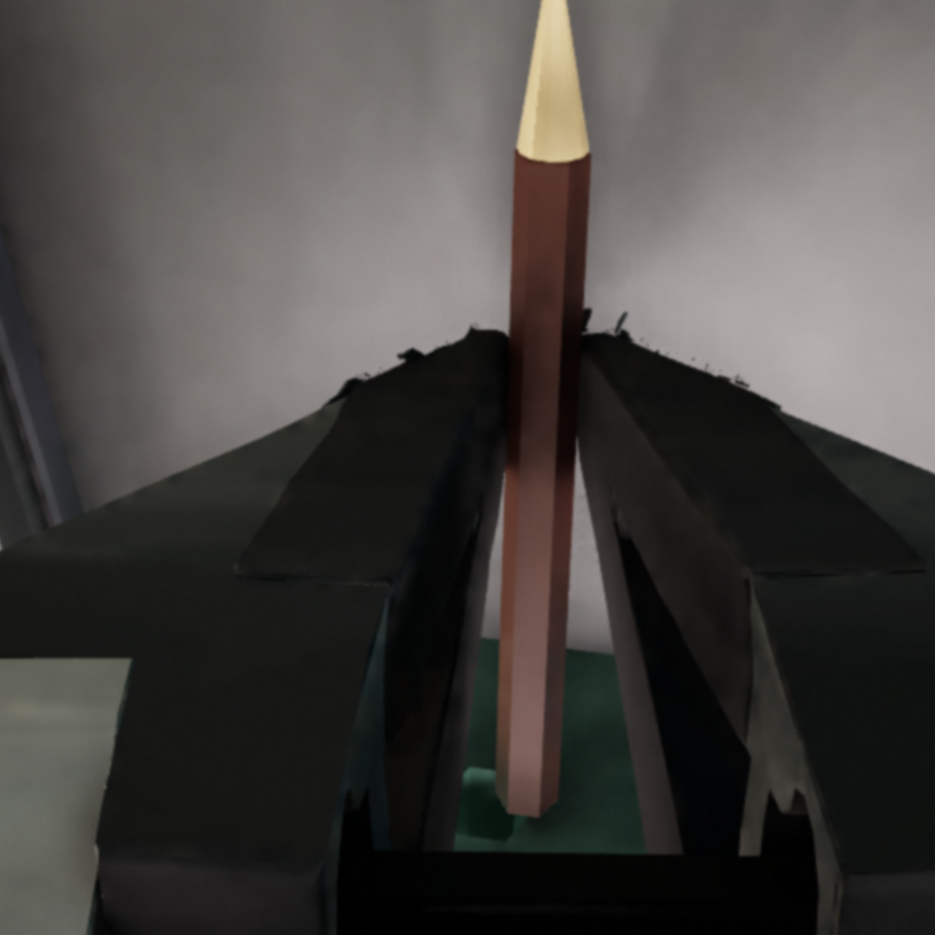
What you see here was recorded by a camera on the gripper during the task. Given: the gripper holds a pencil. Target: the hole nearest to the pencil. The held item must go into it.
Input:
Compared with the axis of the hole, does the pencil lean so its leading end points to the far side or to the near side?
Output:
Near side
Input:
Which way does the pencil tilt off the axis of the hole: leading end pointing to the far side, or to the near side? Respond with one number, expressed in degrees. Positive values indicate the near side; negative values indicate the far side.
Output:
8.3
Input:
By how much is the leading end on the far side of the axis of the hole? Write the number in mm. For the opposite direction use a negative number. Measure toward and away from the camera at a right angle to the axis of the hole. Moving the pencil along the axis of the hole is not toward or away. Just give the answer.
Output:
-0.1
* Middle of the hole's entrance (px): [487, 803]
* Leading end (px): [526, 798]
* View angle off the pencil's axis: 47.8°
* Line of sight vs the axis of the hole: 39.2°
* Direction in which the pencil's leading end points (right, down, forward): [-0.01, 0.89, 0.45]
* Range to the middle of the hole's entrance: 19.2 cm
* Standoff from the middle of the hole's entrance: 1.4 mm
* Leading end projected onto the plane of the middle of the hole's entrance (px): [525, 806]
